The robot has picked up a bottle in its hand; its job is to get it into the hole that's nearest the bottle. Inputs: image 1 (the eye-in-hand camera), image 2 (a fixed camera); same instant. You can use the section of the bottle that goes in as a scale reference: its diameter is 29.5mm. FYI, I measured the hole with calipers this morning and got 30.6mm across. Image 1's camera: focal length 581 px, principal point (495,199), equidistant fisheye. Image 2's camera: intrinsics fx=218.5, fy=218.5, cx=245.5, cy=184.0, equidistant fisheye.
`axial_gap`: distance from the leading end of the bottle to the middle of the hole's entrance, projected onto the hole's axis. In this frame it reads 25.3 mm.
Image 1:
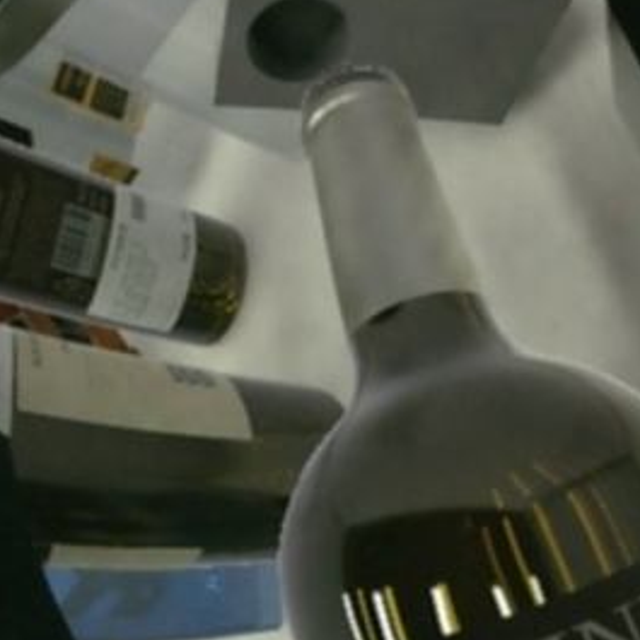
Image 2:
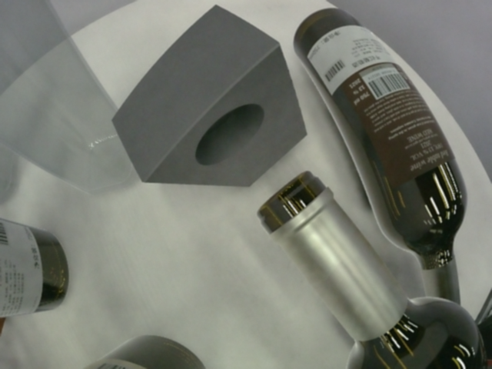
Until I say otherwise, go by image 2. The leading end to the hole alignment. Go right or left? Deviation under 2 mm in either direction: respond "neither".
neither

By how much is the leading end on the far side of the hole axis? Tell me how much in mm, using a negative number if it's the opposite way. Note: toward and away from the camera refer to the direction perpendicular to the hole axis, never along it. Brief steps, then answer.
Image 2: leading end at (281,191), hole at (231,136)
Image 1: leading end at (351,101), hole at (298,40)
Let g be the gap along the axis, d the offset away from image 2's camera, and s the offset to the right in image 2
s ≈ 1.2 mm
In image 2 it looks 28.1 mm out along the axis: 0.9 g + 0.43 d = 28.1
In image 1 it looks 11.3 mm across the axis (right is positive): 0.89 d + 0.46 s = 11.3
Solving: g = 25.5 mm, d = 12.1 mm
Answer: +12.1

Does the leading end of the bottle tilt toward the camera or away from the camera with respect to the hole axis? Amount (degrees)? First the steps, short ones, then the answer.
Leading end at (281,191)
50 mm back along its center line: (357,286)
If it were straight, that would be at (358,287)
The difference has a component of 0.9 px away from the camera
At about 1.02 px/mm, that's 0.9 / 1.02 = 0.9 mm
Its tail end leans asin(0.9 / 50) = 1° that way, so its leading end points toward the camera
Answer: 1 degree toward
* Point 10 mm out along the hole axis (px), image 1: (301,60)
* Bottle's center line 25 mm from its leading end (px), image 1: (371,170)
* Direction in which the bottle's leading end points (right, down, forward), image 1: [-0.34, -0.76, 0.55]
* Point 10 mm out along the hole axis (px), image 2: (248,156)
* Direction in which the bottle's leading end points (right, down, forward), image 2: [-0.61, -0.76, 0.21]
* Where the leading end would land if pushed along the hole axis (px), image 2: (242,144)
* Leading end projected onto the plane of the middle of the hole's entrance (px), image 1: (338,46)

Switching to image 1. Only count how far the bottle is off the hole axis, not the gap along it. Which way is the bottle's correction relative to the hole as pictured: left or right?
Left

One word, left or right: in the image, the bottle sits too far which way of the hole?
right
